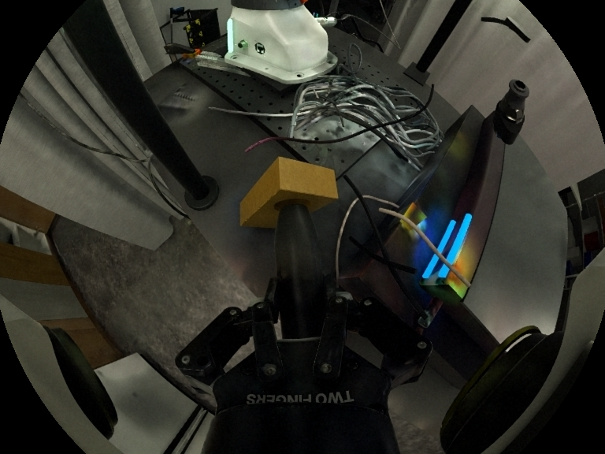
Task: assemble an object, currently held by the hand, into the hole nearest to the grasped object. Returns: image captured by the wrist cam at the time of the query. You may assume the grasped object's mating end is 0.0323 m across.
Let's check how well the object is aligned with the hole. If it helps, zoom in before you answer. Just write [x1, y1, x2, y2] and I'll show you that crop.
[210, 100, 420, 310]
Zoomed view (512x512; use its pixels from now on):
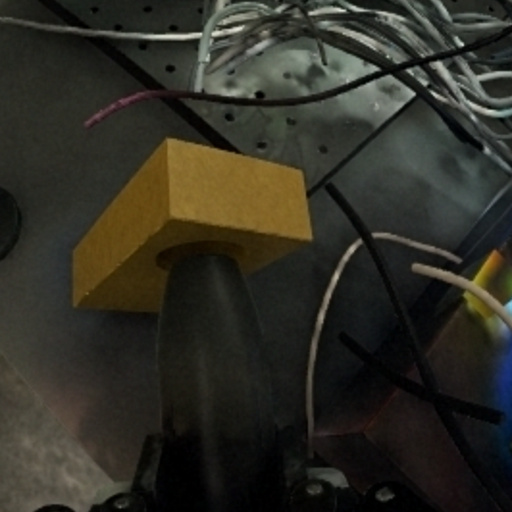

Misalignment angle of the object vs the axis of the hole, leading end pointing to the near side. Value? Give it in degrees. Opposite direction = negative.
0.9

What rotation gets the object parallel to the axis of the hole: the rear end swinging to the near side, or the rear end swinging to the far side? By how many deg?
Near side, 0.9°

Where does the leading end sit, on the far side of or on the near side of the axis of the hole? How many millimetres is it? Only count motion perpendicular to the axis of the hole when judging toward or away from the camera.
Near side, 2.5 mm

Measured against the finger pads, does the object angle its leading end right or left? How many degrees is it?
Left, 0.7°

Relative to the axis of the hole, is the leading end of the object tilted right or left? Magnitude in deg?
Left, 0.7°

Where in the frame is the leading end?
(203, 262)

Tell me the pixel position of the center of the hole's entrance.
(201, 258)

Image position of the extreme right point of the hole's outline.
(249, 255)

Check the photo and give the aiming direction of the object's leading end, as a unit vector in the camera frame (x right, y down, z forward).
[-0.09, -0.97, 0.22]

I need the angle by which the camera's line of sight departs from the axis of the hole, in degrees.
70.5°

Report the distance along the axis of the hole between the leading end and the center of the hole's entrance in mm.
2.6 mm

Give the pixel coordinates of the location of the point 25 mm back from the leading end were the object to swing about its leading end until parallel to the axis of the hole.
(208, 330)

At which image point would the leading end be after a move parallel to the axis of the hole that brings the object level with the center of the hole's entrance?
(202, 256)
